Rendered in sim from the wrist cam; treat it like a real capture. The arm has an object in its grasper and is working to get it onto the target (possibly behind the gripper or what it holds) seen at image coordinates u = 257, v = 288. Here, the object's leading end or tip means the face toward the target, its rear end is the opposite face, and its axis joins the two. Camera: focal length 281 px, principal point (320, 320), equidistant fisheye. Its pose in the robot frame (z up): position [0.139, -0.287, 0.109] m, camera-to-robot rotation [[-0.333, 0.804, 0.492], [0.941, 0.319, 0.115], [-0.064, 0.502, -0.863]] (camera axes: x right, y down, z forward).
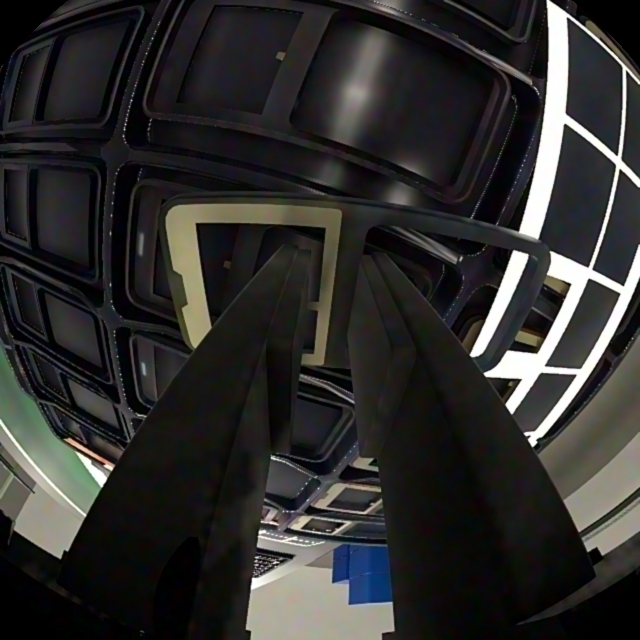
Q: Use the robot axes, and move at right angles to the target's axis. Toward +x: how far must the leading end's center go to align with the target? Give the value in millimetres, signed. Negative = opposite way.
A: 15
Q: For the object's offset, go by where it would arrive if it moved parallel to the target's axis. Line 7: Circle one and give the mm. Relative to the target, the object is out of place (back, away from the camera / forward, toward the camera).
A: Forward, toward the camera, 13 mm
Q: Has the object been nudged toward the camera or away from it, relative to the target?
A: Toward it
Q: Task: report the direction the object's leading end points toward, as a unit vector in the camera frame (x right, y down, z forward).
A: [0.03, -0.61, 0.79]
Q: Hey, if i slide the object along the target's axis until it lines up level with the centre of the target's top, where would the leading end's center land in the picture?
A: (360, 276)
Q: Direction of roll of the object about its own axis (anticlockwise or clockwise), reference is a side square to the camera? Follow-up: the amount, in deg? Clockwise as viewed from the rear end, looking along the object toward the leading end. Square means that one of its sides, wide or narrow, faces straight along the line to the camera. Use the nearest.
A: 18° clockwise
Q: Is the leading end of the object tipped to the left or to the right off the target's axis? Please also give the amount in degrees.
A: 4° left
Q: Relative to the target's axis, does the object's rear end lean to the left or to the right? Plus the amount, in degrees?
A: 4° right
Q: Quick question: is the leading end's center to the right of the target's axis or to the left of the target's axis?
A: Right
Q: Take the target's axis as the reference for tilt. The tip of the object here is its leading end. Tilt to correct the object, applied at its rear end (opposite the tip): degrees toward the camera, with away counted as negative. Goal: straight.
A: 6°
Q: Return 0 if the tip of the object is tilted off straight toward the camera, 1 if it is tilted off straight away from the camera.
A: 0
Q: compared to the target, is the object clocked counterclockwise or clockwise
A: counterclockwise
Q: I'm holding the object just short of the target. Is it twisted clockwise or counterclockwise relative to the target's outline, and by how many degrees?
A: Counterclockwise, 15 degrees.
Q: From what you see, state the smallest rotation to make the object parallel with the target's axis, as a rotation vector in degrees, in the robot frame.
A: [4, -6, 0]
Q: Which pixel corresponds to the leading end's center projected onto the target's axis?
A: (247, 303)
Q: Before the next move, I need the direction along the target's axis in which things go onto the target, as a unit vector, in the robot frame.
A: [0.00, 0.00, -1.00]
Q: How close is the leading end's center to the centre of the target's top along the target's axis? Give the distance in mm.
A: 11 mm
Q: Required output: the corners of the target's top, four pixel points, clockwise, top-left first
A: (132, 175), (443, 277), (375, 389), (124, 302)
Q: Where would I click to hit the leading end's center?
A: (363, 291)
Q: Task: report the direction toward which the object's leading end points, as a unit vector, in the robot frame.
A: [-0.11, -0.07, -0.99]
